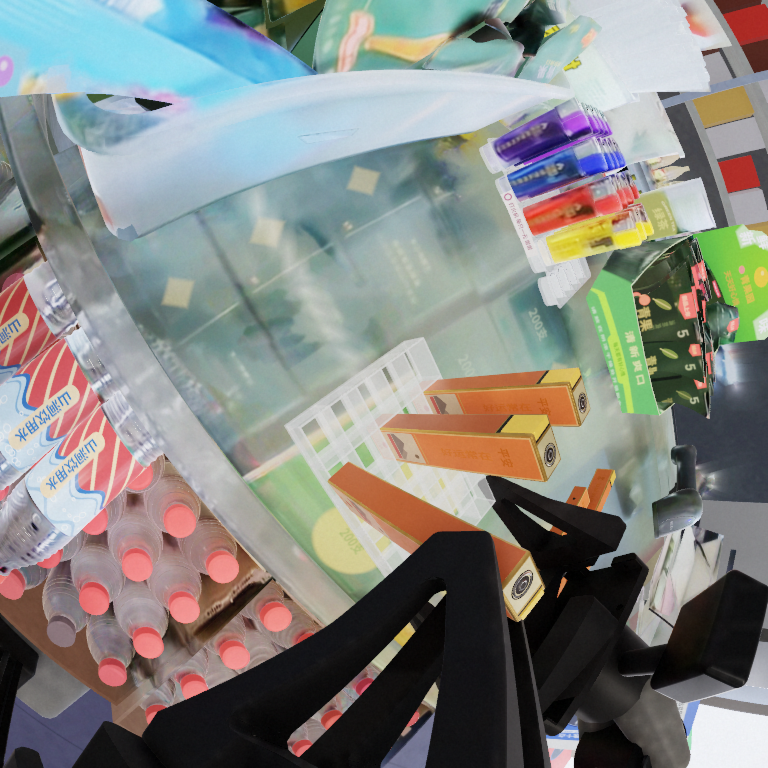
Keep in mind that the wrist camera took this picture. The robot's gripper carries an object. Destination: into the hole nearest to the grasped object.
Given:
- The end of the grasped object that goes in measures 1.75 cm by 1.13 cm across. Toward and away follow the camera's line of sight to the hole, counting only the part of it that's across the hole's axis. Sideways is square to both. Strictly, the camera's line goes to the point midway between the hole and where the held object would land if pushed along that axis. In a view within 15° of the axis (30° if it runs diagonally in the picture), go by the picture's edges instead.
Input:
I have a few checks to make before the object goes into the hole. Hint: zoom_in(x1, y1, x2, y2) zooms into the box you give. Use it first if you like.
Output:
zoom_in(240, 390, 450, 600)
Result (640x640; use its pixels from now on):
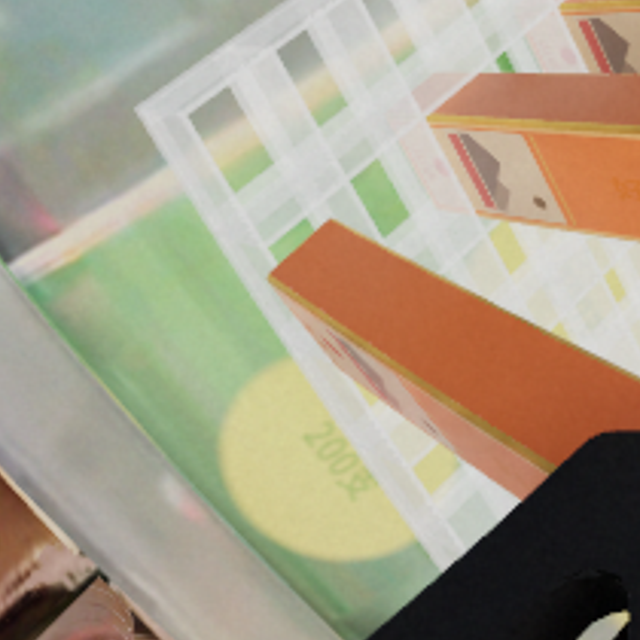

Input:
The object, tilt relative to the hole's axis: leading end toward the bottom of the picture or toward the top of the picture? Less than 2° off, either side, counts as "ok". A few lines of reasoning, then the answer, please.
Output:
Leading end at (334, 293)
30 mm back along its center line: (471, 381)
If it were straight, that would be at (488, 341)
The difference has a component of 42.8 px toward the bottom of the picture
At about 9.7 px/mm, that's 42.8 / 9.7 = 4.4 mm
Its back end leans asin(4.4 / 30) = 8° that way, so its leading end points toward the top of the picture
Answer: Up

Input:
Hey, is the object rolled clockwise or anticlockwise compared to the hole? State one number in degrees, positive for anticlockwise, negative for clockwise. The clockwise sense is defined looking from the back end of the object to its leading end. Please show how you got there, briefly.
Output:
Across its leading end, its midline runs from (301, 324) to (367, 263)
Matched to the hole, that would run from (298, 321) to (369, 267)
So it's rolled about 7° anticlockwise
Answer: 7

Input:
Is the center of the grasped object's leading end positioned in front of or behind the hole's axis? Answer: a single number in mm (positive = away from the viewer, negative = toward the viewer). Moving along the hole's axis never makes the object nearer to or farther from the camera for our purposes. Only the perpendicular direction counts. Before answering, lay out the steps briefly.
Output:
Leading end at (334, 293), hole at (342, 274)
Gap along the axis ≈ 3.0 mm
Pushed straight in, it lands at (321, 289)
Its miss has a component of 15.6 px toward the viewer
Scale that way ≈ 6.73 px/mm
Offset = 15.6 / 6.73 = 2.3 mm
Answer: -2.3

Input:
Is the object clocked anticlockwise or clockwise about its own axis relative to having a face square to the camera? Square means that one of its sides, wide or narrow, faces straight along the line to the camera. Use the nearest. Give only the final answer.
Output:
Clockwise

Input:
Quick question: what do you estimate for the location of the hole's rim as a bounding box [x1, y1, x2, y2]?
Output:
[268, 184, 411, 361]

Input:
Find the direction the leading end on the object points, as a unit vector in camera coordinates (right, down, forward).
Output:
[-0.53, -0.08, 0.84]
